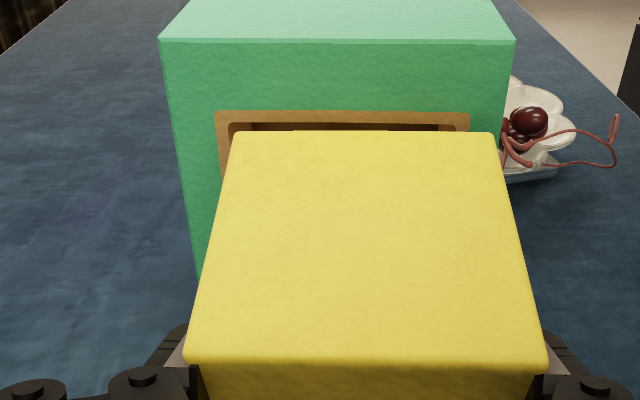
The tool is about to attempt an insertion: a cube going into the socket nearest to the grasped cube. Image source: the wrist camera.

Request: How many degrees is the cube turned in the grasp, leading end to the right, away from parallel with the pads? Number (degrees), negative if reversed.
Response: 0
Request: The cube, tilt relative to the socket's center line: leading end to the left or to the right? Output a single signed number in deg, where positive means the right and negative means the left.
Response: -1
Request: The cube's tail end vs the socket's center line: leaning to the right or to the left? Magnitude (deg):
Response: Right, 1°
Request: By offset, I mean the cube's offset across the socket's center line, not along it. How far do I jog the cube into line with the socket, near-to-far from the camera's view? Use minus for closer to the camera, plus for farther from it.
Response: +10.4 mm
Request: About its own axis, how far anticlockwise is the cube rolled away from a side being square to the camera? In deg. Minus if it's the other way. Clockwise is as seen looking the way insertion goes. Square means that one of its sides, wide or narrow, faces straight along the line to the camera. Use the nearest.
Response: -1
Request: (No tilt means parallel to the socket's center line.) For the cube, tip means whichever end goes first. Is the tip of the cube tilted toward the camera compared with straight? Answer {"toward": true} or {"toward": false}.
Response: {"toward": true}
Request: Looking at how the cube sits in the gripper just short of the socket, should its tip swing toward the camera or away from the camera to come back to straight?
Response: Its tip should swing 10° away from the camera.
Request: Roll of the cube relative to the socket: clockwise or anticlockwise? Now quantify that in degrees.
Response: 0°
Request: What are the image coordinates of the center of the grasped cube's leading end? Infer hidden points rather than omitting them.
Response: (359, 220)
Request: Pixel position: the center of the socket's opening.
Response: (340, 218)
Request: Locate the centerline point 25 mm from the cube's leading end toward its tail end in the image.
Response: (359, 284)
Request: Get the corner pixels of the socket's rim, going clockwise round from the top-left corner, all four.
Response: (227, 120), (457, 124), (435, 300), (246, 294)
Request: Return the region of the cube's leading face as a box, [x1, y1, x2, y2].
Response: [233, 127, 493, 294]
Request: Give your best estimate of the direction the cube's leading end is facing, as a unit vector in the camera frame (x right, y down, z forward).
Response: [0.05, -0.69, 0.72]
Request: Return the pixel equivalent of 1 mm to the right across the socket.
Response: 2.9
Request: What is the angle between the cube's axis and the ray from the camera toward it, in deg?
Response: 46°
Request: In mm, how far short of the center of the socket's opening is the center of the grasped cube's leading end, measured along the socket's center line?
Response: 15.6 mm
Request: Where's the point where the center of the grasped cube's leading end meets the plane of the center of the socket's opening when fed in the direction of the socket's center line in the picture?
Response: (359, 193)
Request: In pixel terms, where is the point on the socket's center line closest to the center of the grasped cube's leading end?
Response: (338, 246)
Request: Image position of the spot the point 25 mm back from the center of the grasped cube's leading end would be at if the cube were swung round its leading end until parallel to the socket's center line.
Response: (358, 273)
